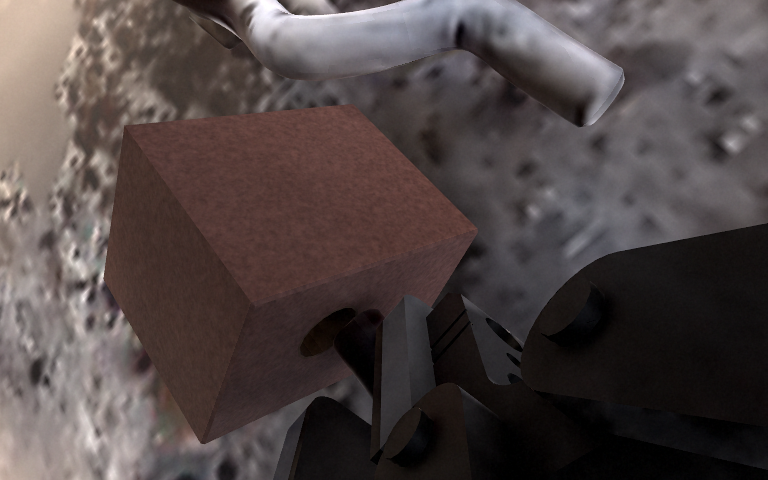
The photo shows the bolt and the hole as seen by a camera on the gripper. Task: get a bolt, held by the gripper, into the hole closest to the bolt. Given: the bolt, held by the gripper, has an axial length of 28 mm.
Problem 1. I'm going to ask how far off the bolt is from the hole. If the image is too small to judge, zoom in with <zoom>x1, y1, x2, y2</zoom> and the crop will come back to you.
<zoom>260, 240, 420, 400</zoom>
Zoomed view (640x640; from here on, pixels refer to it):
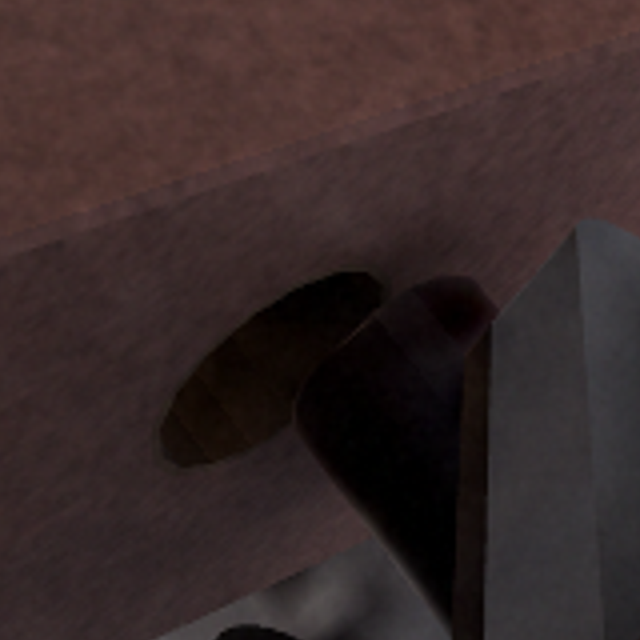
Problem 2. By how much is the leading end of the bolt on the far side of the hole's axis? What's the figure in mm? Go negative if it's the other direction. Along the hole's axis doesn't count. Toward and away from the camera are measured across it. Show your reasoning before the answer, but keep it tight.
Leading end at (384, 351), hole at (273, 370)
Gap along the axis ≈ 0.6 mm
Pushed straight in, it lands at (376, 341)
Its miss has a component of 41.0 px away from the camera
Scale that way ≈ 8.8 px/mm
Offset = 41.0 / 8.8 = 4.7 mm
Final answer: +4.7
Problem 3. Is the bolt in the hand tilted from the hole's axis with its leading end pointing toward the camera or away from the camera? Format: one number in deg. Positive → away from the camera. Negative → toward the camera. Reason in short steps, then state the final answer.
If it were straight, the bolt would be seen about 69° from end-on
It's seen about 70° from end-on
Its tail end leans 70 - 69 = 1° away from the camera, so its leading end points toward the camera
Final answer: -1
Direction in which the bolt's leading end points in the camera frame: [-0.59, -0.69, 0.42]
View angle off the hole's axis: 68°
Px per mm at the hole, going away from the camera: 9.2
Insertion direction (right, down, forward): [-0.60, -0.67, 0.43]
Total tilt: 1°
